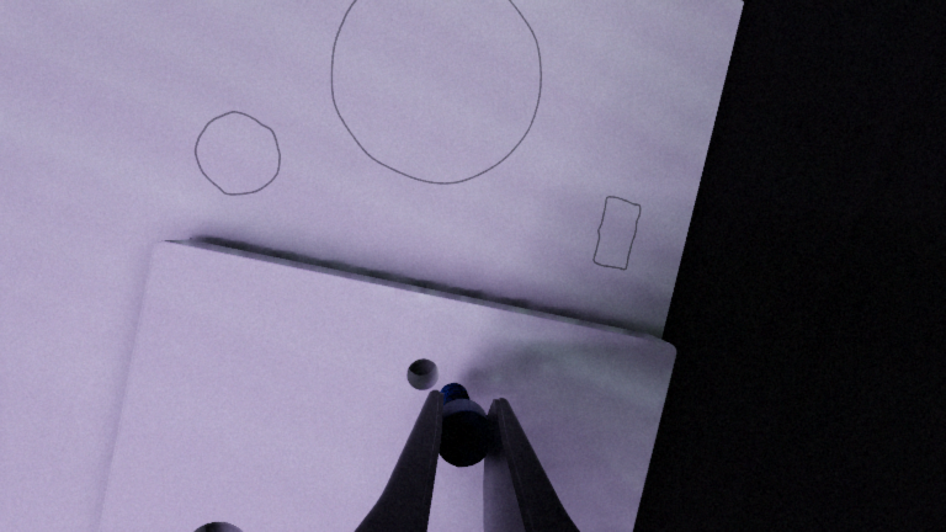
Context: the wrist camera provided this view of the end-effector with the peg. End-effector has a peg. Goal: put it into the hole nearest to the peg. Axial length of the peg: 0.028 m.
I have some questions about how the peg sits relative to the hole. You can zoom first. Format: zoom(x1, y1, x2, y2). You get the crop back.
zoom(360, 310, 520, 470)
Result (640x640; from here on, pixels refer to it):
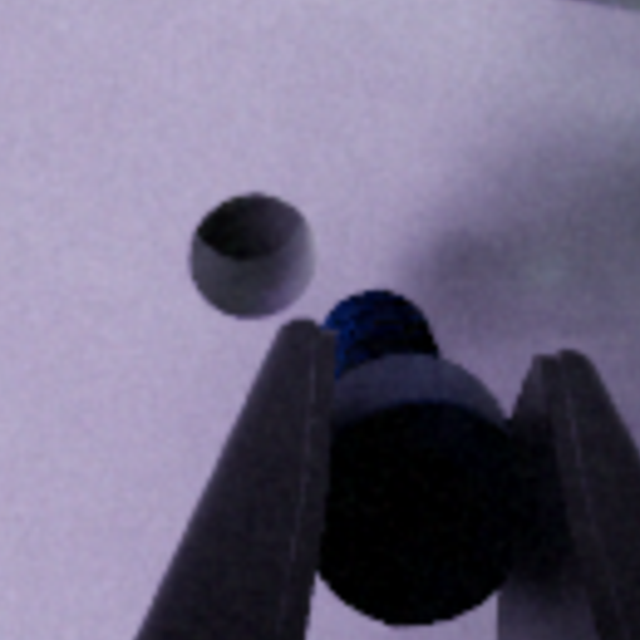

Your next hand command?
Move the peg 6.7 mm to the left and 4.9 mm toward the viewer. Then slide it straight in.

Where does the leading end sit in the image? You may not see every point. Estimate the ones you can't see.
[372, 345]

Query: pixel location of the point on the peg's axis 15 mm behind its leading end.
[395, 426]

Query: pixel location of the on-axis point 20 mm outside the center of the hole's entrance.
[267, 356]

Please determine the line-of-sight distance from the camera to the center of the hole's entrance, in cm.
14.1 cm

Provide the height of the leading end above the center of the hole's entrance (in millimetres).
9.3

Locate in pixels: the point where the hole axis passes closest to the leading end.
[259, 299]

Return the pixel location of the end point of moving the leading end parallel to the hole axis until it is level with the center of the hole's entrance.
[359, 300]
